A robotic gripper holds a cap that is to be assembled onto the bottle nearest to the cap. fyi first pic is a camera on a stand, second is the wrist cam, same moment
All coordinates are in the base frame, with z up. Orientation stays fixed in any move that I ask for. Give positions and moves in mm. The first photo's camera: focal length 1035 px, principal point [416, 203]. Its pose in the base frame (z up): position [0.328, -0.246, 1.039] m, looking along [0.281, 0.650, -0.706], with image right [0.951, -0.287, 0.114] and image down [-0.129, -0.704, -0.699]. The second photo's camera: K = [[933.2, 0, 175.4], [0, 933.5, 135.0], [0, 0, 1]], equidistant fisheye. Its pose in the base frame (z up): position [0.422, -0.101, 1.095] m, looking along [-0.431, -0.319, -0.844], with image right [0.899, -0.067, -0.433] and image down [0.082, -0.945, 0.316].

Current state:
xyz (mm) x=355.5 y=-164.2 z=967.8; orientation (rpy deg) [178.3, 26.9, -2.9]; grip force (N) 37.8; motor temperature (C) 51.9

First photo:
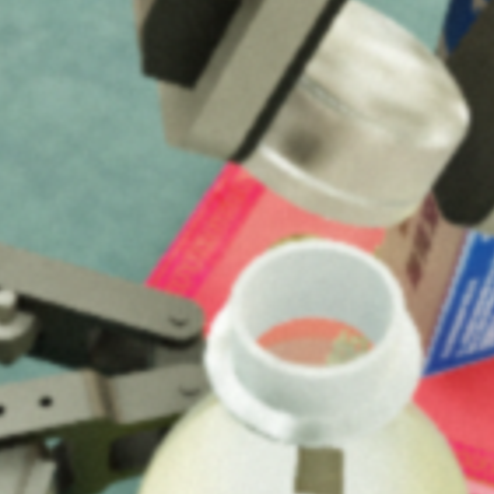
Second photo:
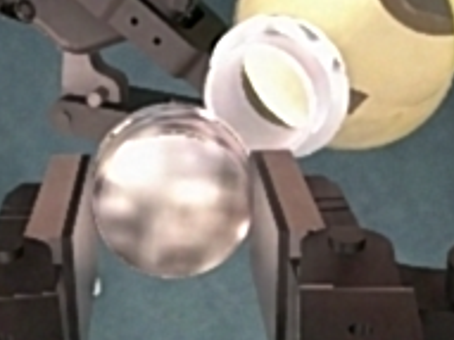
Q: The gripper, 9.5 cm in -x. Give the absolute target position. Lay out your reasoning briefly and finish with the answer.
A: Now at x=355.5 y=-164.2 z=967.8
Move by x=-95.0 y=0.0 z=0.0
x: 355.5 - 95.0 = 260.5
y: -164.2 + 0.0 = -164.2
z: 967.8 + 0.0 = 967.8
Answer: x=260.5 y=-164.2 z=967.8
